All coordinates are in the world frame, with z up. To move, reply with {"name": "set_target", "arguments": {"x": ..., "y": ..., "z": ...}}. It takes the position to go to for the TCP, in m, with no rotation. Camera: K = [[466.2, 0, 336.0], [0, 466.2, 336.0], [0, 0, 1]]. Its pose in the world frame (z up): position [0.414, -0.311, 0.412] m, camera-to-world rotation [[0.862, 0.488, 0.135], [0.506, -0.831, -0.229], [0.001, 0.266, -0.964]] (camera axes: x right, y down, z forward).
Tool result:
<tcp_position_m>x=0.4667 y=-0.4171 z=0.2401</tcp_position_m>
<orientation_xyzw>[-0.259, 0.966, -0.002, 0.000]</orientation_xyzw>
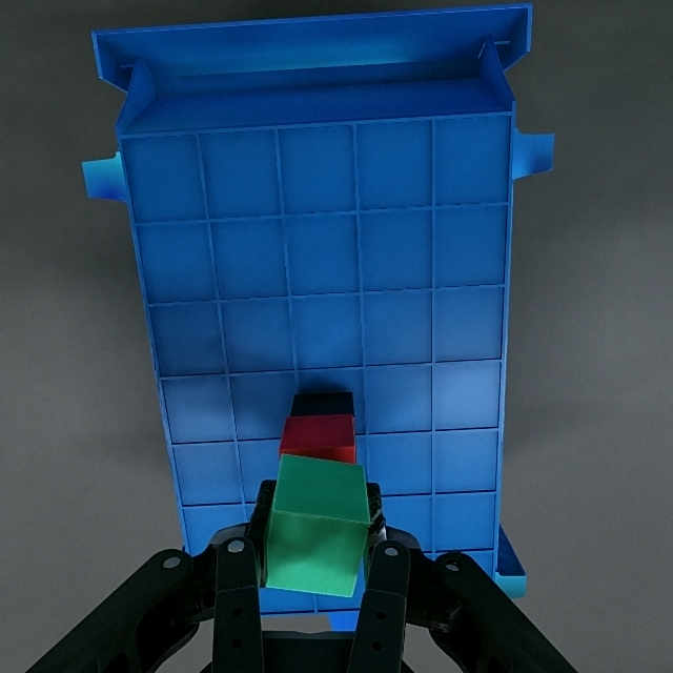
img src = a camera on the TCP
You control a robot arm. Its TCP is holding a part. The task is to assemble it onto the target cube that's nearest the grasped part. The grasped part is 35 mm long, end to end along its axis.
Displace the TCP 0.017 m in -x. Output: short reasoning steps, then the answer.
Now at x=0.4667 y=-0.4171 z=0.2401
Move by x=-0.0170 y=0.0000 z=0.0000
x: 0.4667 - 0.0170 = 0.4497
y: -0.4171 + 0.0000 = -0.4171
z: 0.2401 + 0.0000 = 0.2401
Final answer: {"name": "set_target", "arguments": {"x": 0.4497, "y": -0.4171, "z": 0.2401}}
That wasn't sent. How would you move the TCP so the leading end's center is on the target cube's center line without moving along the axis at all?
{"name": "set_target", "arguments": {"x": 0.4694, "y": -0.4206, "z": 0.2401}}
